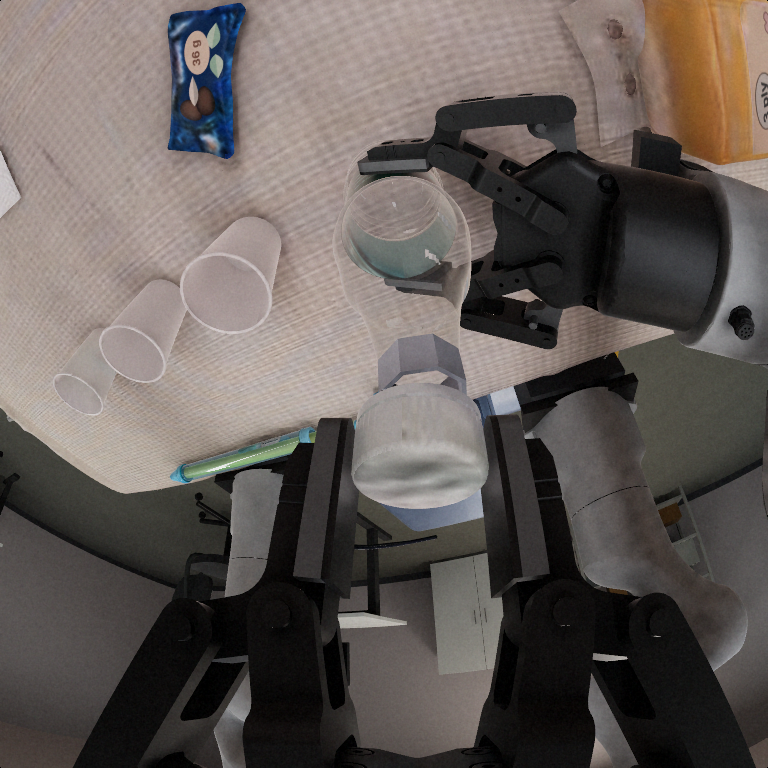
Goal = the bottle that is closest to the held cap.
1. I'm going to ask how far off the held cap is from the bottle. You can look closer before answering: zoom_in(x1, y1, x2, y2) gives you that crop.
zoom_in(300, 280, 540, 520)
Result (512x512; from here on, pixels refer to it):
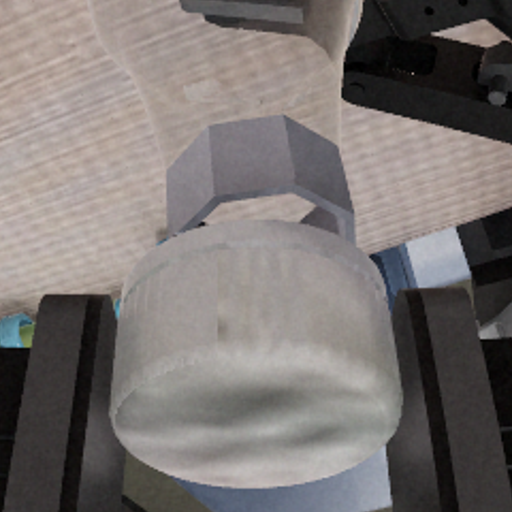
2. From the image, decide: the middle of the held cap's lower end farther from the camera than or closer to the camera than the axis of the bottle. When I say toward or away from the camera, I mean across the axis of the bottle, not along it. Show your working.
Leading end at [253, 307], bottle at [265, 254]
Gap along the axis ≈ 12.3 mm
Pushed straight on, it lands at [244, 230]
Its miss has a component of 26.5 px closer to the camera
Scale that way ≈ 4.97 px/mm
Offset = 26.5 / 4.97 = 5.3 mm
Answer: Closer
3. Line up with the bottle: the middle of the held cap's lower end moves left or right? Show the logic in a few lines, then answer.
Leading end at [253, 307], bottle at [265, 254]
Gap along the axis ≈ 12.3 mm
Pushed straight on, it lands at [244, 230]
Its miss has a component of 17.6 px left
Scale that way ≈ 7.66 px/mm
Offset = 17.6 / 7.66 = 2.3 mm
Answer: Right
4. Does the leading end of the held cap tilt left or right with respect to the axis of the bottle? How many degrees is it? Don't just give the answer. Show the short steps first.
Leading end at [253, 307]
10 mm back along its center line: [255, 380]
If it were straight, that would be at [261, 380]
The difference has a component of 6.1 px left
At about 9.03 px/mm, that's 6.1 / 9.03 = 0.7 mm
Its rear end leans asin(0.7 / 10) = 4° that way, so its leading end points right
Answer: Right, 4°
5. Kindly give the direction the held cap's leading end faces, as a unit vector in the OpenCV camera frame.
[0.03, -0.74, 0.67]
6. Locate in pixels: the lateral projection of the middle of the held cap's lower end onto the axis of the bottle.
[275, 330]
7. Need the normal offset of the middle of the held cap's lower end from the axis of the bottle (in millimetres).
5.8 mm
